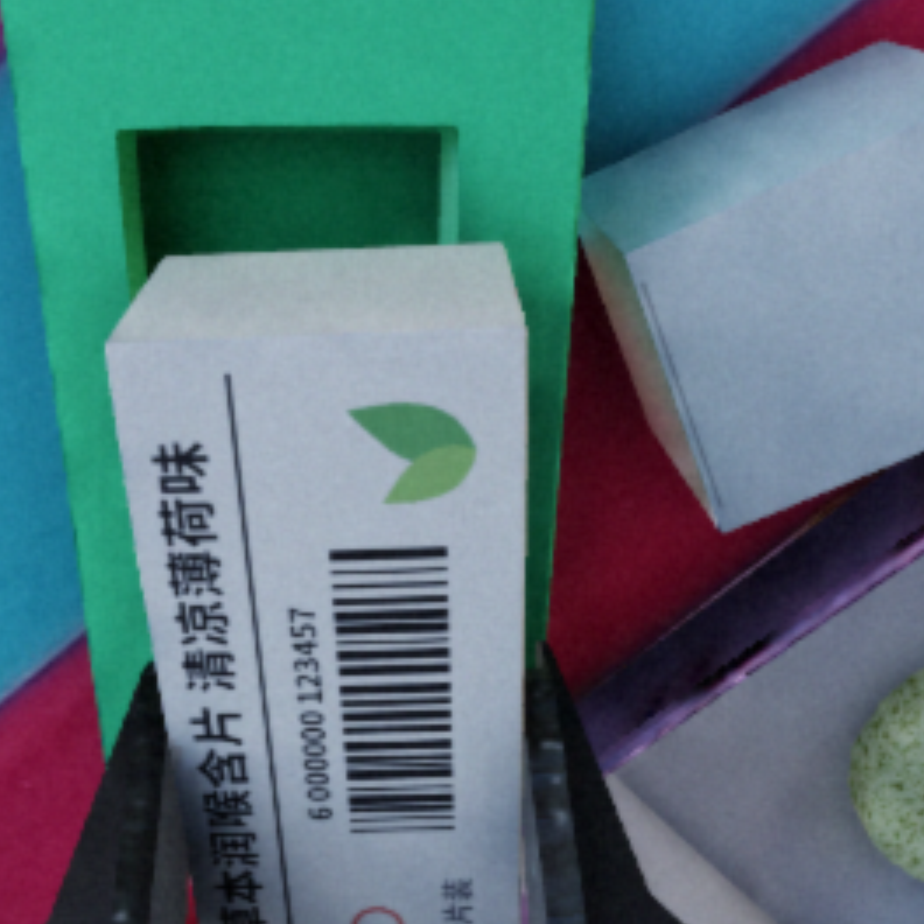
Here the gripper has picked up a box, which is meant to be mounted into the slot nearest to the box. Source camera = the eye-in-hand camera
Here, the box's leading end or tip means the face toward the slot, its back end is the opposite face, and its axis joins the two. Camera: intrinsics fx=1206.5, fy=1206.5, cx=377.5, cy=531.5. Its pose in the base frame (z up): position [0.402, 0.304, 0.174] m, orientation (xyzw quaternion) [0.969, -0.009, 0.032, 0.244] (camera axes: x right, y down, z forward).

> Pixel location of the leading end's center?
x=354, y=574

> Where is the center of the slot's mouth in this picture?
x=299, y=466

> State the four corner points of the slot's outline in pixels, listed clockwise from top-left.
x=111, y=127, x=460, y=122, x=443, y=724, x=173, y=736

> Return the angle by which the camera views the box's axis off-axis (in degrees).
30

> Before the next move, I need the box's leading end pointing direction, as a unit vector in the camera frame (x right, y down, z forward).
[0.03, -0.47, 0.88]

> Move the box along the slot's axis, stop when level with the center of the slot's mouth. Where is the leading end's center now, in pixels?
x=351, y=537

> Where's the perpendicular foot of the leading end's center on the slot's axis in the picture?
x=300, y=500

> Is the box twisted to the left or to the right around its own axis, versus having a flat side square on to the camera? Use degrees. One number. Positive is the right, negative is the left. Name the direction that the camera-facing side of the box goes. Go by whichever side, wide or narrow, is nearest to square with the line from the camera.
-8

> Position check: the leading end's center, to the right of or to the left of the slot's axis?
right

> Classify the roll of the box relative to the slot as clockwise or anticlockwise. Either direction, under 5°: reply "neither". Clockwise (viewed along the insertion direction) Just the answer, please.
neither

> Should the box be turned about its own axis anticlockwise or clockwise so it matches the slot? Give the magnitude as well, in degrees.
3° clockwise

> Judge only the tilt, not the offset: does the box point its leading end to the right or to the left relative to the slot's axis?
right

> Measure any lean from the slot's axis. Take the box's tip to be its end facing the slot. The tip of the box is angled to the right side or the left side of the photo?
It is angled to the right side.

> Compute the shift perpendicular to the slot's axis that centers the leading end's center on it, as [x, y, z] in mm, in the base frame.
[-5.7, 9.4, 0.0]

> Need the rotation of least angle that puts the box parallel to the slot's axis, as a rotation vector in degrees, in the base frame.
[0, 5, 0]

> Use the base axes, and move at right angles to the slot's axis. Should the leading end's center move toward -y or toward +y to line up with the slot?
+y

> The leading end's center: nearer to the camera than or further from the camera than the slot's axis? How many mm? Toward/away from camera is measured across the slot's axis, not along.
9.6 mm further

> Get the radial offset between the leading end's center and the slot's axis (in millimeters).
11.0
